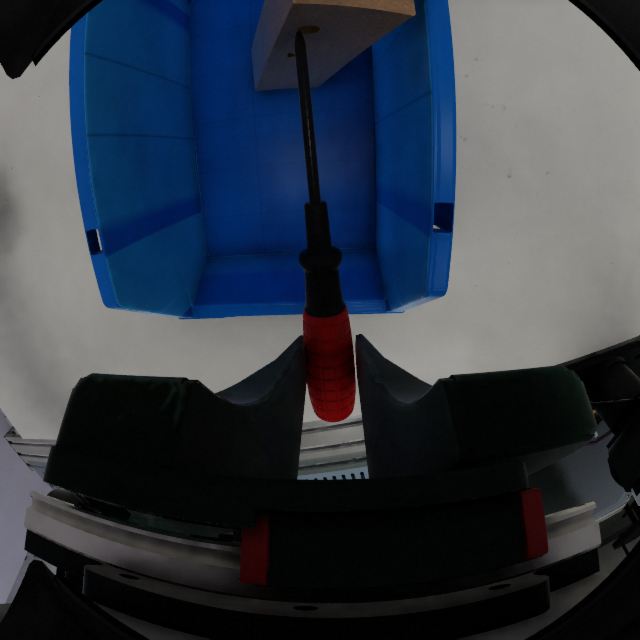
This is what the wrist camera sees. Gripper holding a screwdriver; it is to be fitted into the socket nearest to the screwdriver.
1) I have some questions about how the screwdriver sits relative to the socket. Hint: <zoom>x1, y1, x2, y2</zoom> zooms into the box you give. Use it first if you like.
<zoom>250, 0, 360, 110</zoom>
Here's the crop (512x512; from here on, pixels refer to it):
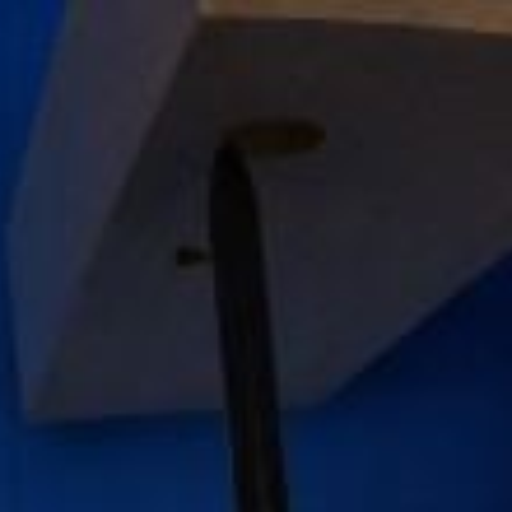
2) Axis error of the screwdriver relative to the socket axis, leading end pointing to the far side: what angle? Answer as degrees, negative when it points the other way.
-2
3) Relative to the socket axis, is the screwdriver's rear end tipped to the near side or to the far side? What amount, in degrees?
far side, 2°
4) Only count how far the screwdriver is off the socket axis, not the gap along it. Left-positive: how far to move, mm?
-3.4 mm
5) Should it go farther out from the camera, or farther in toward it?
Farther out from the camera, 4.0 mm.
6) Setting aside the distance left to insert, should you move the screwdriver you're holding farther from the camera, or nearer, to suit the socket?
Farther
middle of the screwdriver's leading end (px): (226,146)
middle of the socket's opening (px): (271,138)
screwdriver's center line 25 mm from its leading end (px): (255,441)
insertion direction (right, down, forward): [-0.08, -0.89, -0.45]
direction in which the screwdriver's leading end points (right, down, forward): [-0.09, -0.87, -0.48]
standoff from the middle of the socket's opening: 2.1 mm
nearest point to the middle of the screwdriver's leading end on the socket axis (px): (273,161)
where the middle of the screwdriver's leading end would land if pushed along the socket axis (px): (224,124)
